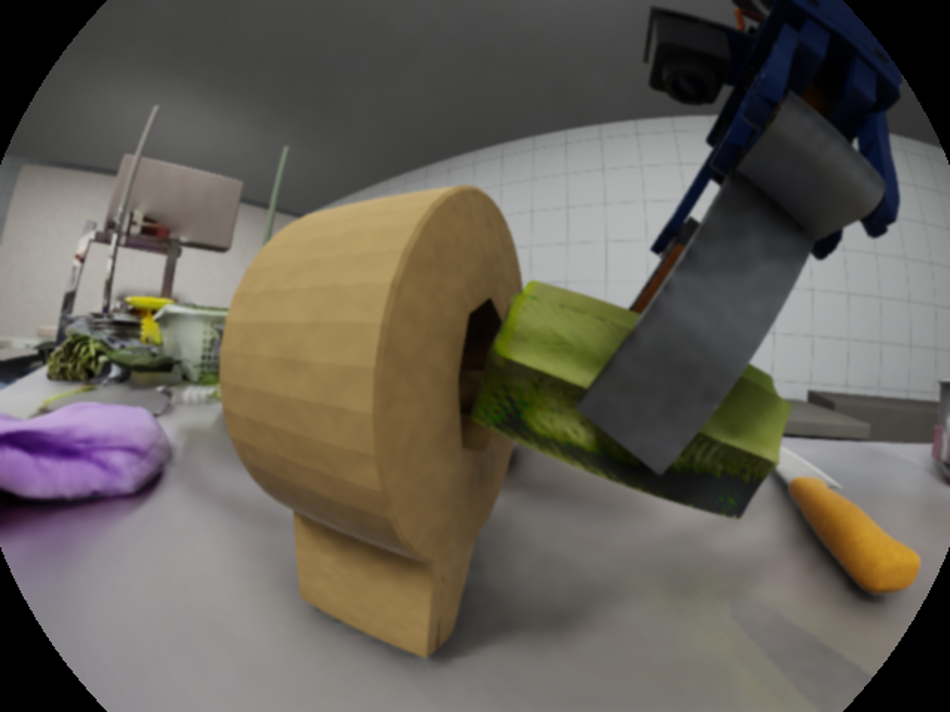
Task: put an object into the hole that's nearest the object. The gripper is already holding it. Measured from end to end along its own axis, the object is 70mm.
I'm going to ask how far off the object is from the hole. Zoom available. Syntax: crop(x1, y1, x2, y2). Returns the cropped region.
crop(360, 180, 850, 670)
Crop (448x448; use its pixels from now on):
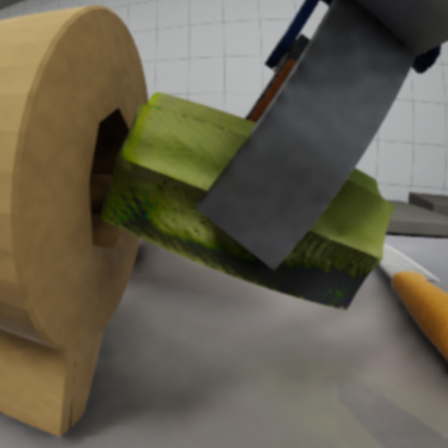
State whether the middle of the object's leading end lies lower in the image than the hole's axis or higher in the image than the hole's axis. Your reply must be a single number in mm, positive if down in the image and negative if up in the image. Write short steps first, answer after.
Leading end at [130, 159], hole at [115, 181]
Gap along the axis ≈ 5.6 mm
Pushed straight in, it lands at [110, 157]
Its miss has a component of 23.3 px up in the image
Scale that way ≈ 3.5 px/mm
Offset = 23.3 / 3.5 = 6.7 mm
Answer: -6.7
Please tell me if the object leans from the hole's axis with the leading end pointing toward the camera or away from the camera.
Toward
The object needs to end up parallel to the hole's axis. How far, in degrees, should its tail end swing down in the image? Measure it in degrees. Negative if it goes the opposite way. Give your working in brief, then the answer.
Leading end at [130, 159]
50 mm back along its center line: [298, 223]
If it were straight, that would be at [315, 171]
The difference has a component of 53.5 px down in the image
At about 3.8 px/mm, that's 53.5 / 3.8 = 14.1 mm
Its tail end leans asin(14.1 / 50) = 16° that way, so its leading end points up in the image
Answer: -16
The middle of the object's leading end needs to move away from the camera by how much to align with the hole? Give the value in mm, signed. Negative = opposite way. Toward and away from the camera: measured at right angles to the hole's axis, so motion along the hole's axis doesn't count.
+5.7
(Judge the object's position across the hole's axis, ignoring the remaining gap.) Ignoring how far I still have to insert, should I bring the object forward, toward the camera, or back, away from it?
I should bring it back.
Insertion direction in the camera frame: [-0.94, -0.07, 0.34]
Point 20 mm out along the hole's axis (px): [183, 187]
